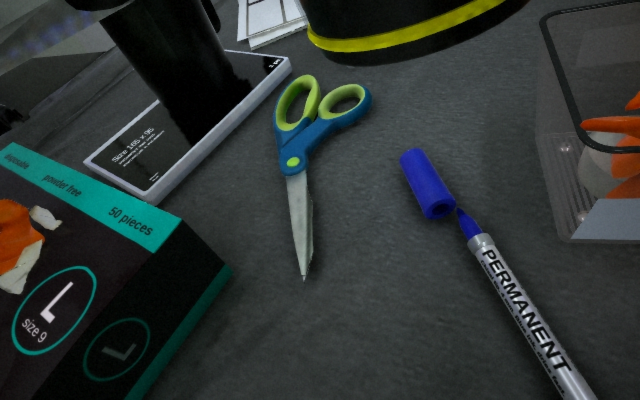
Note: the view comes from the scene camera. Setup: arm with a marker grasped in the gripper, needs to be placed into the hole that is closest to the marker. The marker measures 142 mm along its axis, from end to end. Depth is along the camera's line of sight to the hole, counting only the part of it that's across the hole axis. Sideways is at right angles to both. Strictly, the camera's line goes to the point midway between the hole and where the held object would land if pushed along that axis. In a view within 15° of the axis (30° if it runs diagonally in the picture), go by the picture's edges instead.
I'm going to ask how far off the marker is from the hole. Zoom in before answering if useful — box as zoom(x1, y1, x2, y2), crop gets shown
zoom(410, 170, 510, 270)
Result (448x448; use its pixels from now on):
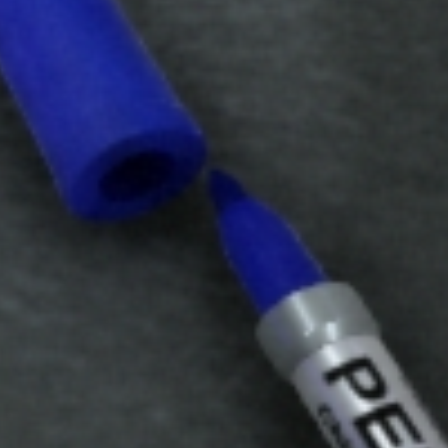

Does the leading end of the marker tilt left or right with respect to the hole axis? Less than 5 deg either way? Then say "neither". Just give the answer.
neither

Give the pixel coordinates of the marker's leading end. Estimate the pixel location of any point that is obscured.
(212, 171)

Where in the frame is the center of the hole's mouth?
(137, 176)

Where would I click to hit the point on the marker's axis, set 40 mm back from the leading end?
(383, 438)

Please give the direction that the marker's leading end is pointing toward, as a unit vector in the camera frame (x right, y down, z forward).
[-0.21, -0.72, 0.66]

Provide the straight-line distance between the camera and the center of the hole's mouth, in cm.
21.3 cm

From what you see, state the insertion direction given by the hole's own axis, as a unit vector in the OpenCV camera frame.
[-0.20, -0.74, 0.64]

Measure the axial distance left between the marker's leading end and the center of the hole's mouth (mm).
2.5 mm

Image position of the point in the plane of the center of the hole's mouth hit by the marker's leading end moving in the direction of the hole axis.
(203, 156)
